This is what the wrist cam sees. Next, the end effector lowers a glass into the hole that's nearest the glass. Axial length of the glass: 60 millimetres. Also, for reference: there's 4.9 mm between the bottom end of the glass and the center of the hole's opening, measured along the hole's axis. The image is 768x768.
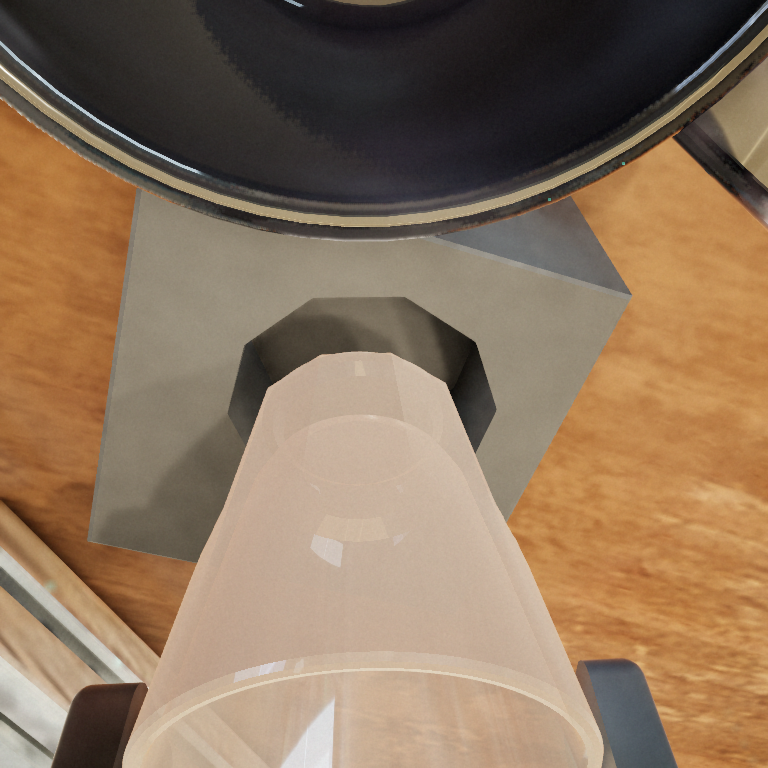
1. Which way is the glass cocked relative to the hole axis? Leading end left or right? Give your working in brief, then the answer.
Leading end at x=358, y=427
50 mm back along its center line: x=364, y=706
If it were straight, that would be at x=352, y=682
The difference has a component of 12.6 px right
At about 8.28 px/mm, that's 12.6 / 8.28 = 1.5 mm
Its rear end leans asin(1.5 / 50) = 2° that way, so its leading end points left
=> Left

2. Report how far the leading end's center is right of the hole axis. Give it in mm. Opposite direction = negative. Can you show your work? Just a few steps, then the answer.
Leading end at x=358, y=427, hole at x=362, y=411
Gap along the axis ≈ 4.9 mm
Pushed straight in, it lands at x=358, y=410
Its miss has a component of 3.4 px left
Scale that way ≈ 5.59 px/mm
Offset = 3.4 / 5.59 = 0.6 mm
=> -0.6

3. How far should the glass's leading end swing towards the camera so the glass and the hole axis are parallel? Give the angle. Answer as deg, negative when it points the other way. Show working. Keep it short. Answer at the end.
Leading end at x=358, y=427
50 mm back along its center line: x=364, y=706
If it were straight, that would be at x=352, y=682
The difference has a component of 26.0 px farther from the camera
At about 4.98 px/mm, that's 26.0 / 4.98 = 5.2 mm
Its rear end leans asin(5.2 / 50) = 6° that way, so its leading end points closer to the camera
=> -6

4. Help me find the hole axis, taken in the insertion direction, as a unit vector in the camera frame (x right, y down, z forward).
[-0.01, -0.56, 0.83]

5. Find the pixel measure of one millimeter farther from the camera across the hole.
4.5

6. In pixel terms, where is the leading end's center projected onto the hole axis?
x=361, y=428
